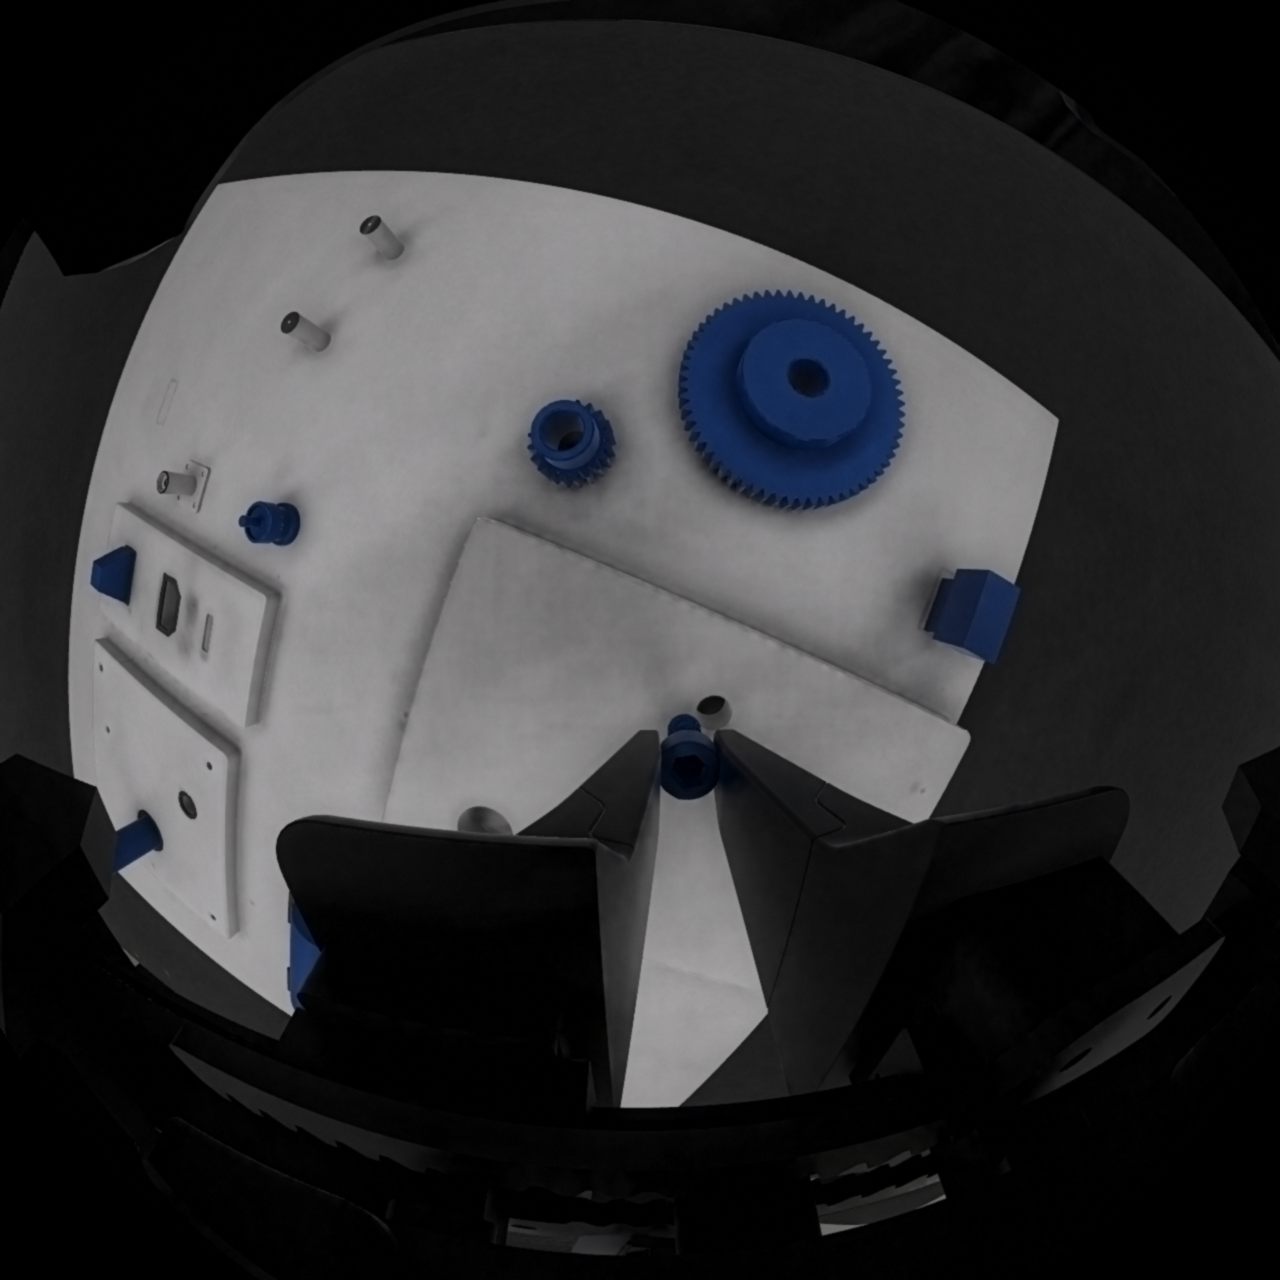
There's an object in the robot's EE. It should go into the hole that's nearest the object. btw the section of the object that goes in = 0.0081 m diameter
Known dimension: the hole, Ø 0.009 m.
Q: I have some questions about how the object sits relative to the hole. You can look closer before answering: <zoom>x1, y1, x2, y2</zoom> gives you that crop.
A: <zoom>590, 640, 770, 820</zoom>
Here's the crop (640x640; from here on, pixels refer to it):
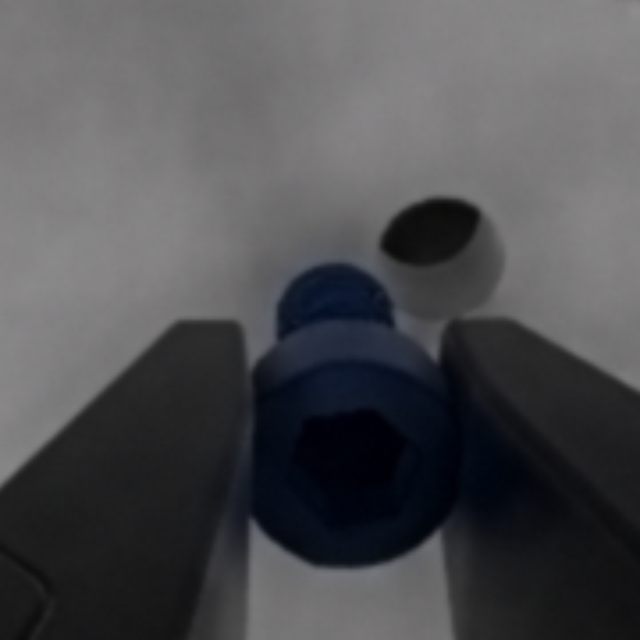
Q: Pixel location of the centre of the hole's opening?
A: (440, 260)
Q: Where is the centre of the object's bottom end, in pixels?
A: (333, 316)
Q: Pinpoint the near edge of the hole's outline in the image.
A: (426, 200)
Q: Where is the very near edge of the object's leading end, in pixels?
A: (320, 261)
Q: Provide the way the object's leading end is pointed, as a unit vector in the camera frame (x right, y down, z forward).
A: [0.04, -0.13, 0.99]
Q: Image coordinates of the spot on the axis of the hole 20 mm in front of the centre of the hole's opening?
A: (471, 349)
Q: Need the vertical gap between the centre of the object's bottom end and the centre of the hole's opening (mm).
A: 2.8 mm
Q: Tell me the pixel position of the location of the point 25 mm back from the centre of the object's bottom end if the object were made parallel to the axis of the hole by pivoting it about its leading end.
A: (350, 448)
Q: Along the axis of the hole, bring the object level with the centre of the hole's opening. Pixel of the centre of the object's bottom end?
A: (332, 304)
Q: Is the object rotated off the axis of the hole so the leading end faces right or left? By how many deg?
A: 0°
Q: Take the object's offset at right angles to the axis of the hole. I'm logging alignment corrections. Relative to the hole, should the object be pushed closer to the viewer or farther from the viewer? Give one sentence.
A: It should be pushed closer to the viewer.
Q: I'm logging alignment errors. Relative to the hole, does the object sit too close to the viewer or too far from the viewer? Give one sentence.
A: It sits too far from the viewer.
